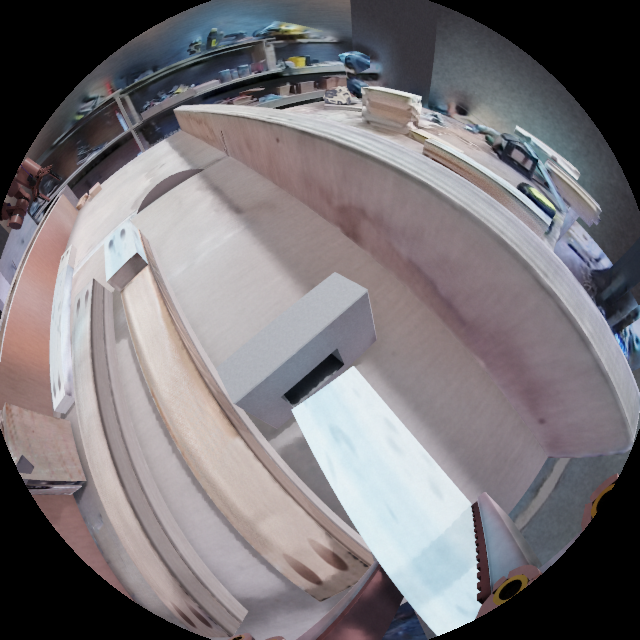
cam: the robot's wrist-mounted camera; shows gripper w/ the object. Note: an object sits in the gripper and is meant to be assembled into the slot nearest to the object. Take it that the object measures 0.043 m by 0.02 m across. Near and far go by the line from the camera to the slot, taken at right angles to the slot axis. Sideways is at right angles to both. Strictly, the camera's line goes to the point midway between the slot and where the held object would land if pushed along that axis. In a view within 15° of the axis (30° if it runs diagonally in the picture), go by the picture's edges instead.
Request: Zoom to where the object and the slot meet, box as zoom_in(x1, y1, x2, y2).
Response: zoom_in(200, 260, 530, 590)
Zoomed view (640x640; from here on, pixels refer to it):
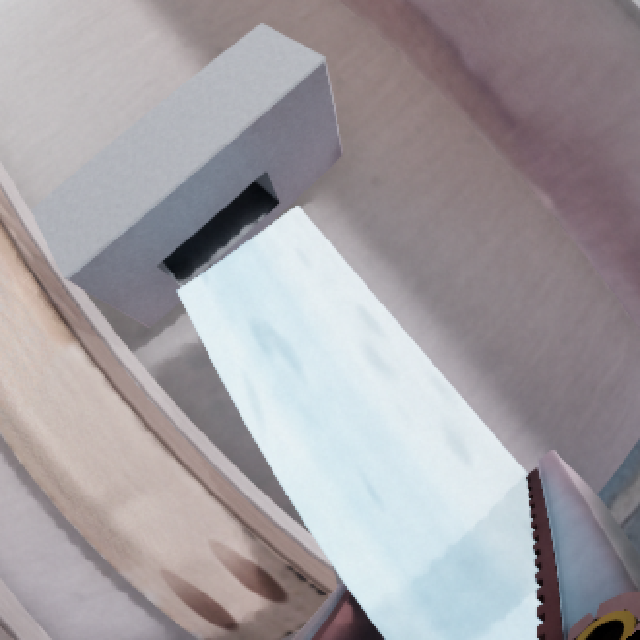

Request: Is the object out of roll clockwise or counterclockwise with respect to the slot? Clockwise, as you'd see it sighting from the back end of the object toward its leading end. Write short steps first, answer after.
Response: Across its leading end, its midline runs from (192, 302) to (307, 220)
Matched to the slot, that would run from (190, 300) to (308, 222)
So it's rolled about 3° counterclockwise
So: counterclockwise

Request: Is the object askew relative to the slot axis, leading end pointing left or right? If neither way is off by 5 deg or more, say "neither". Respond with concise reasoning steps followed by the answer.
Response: Leading end at (249, 262)
50 mm back along its center line: (341, 397)
If it were straight, that would be at (369, 379)
The difference has a component of 31.5 px left
At about 3.96 px/mm, that's 31.5 / 3.96 = 8.0 mm
Its back end leans asin(8.0 / 50) = 9° that way, so its leading end points right
So: right

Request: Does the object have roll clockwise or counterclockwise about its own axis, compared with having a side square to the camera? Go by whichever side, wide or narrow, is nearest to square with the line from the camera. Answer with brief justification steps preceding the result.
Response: Across its leading end, its midline runs from (192, 302) to (307, 220)
Square to the camera, that would run from (189, 299) to (308, 223)
So it's rolled about 5° counterclockwise
So: counterclockwise

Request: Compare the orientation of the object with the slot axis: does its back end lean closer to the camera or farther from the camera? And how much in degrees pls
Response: 8 deg closer

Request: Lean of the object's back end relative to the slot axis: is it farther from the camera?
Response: no
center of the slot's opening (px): (222, 232)
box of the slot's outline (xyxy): [156, 170, 280, 288]
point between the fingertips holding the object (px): (466, 558)
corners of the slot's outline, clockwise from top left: (156, 265), (266, 170), (280, 202), (183, 288)
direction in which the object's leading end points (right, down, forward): [-0.43, -0.49, 0.76]

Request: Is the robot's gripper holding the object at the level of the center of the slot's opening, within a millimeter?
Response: no
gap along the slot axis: 14.4 mm
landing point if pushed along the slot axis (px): (221, 233)
